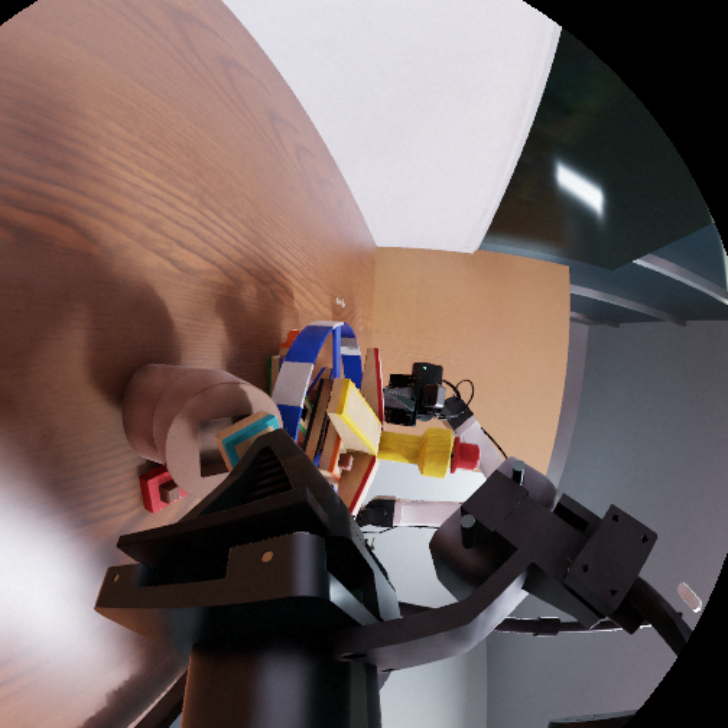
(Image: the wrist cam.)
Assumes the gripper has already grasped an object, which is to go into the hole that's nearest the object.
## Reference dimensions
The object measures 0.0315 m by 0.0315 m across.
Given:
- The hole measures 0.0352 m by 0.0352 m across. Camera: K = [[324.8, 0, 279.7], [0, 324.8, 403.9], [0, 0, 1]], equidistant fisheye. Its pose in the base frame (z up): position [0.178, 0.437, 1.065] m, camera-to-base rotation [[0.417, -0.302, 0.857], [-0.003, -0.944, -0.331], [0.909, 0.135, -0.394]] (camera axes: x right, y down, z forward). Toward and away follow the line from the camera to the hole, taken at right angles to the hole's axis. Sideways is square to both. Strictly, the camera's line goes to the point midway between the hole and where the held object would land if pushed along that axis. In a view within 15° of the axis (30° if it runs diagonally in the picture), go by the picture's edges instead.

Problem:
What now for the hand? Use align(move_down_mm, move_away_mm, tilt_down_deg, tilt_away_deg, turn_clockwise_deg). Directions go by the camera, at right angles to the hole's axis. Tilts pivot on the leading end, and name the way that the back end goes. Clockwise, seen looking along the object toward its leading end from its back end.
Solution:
align(7.5, -3.1, 5, 2, 18)
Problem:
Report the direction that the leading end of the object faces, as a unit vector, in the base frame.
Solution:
[0.52, -0.07, -0.85]
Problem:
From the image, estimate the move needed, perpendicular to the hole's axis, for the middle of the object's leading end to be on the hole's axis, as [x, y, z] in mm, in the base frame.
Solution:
[-6.5, -2.1, -4.5]
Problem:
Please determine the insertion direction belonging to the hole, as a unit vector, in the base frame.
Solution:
[0.57, 0.00, -0.82]
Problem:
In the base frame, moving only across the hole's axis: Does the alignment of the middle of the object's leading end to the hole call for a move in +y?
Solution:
No
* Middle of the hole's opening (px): (228,445)
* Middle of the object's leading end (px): (246,445)
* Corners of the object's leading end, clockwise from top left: (212,434), (261,408), (276,454), (232,480)
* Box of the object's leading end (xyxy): [212, 408, 276, 480]
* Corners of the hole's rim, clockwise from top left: (197,421), (255,413), (254,466), (200,478)
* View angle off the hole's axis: 33 deg
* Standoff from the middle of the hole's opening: 8.2 mm
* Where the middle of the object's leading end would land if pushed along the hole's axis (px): (240,439)
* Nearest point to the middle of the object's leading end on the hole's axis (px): (233,451)
